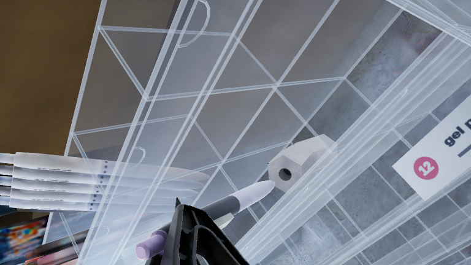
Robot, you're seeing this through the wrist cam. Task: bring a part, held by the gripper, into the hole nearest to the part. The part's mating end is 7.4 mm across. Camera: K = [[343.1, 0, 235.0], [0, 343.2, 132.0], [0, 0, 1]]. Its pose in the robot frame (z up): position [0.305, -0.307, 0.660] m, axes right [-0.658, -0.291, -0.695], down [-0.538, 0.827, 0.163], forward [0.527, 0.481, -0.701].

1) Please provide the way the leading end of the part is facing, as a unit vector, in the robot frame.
[0.23, 0.30, -0.93]
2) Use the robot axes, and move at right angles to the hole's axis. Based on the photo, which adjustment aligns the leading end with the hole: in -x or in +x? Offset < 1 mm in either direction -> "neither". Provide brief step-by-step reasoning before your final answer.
Move right ≈ 4.5 mm, along [-0.88, -0.36, -0.30]
Move down in the image ≈ -2.6 mm, along [-0.36, 0.93, -0.04]
x: 4.5 × -0.88 + -2.6 × -0.36 = -3.0 mm
Answer: -x
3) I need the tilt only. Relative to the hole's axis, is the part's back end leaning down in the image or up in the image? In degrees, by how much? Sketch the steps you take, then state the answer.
Leading end at [273, 183]
50 mm back along its center line: [247, 196]
If it were straight, that would be at [243, 215]
The difference has a component of 18.2 px up in the image
At about 1.51 px/mm, that's 18.2 / 1.51 = 12.1 mm
Its back end leans asin(12.1 / 50) = 14° that way, so its leading end points down in the image
Answer: Up, 14°
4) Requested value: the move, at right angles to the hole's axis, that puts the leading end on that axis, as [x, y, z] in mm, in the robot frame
[-3.0, -4.0, -1.2]
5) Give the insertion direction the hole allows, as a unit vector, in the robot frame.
[0.30, 0.07, -0.95]
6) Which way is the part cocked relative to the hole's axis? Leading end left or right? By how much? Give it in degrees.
Left, 2°
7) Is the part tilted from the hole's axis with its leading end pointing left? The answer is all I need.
Yes
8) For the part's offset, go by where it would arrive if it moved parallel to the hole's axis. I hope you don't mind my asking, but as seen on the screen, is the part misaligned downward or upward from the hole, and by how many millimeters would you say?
Downward, 2.6 mm
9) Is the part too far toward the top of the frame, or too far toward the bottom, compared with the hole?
Too far toward the bottom
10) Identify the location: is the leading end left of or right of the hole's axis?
Left
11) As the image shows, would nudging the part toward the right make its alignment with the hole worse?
No
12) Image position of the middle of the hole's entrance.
[285, 174]
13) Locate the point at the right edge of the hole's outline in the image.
[291, 175]
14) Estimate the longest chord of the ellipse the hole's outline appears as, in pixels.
14 px
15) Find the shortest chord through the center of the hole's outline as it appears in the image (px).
12 px
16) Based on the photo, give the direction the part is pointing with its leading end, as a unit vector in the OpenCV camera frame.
[0.41, -0.02, 0.91]
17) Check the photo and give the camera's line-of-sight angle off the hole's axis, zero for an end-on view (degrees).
29°
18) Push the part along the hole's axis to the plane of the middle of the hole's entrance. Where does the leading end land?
[279, 176]
